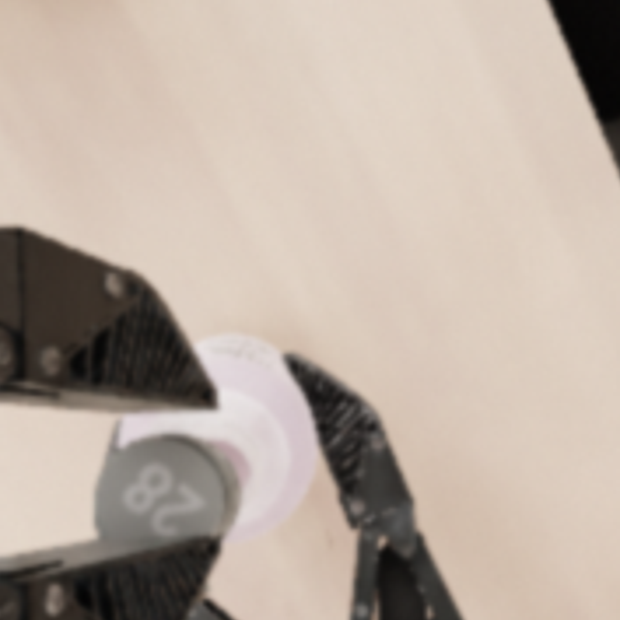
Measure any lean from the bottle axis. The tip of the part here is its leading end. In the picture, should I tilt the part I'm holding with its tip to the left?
Yes

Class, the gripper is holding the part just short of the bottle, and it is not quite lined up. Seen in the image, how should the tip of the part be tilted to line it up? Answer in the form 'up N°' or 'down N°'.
up 11.5°

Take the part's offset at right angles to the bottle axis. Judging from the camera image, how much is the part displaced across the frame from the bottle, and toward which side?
6.6 mm toward the left

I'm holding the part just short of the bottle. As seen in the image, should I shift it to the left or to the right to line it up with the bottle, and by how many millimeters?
To the right, 6.6 mm
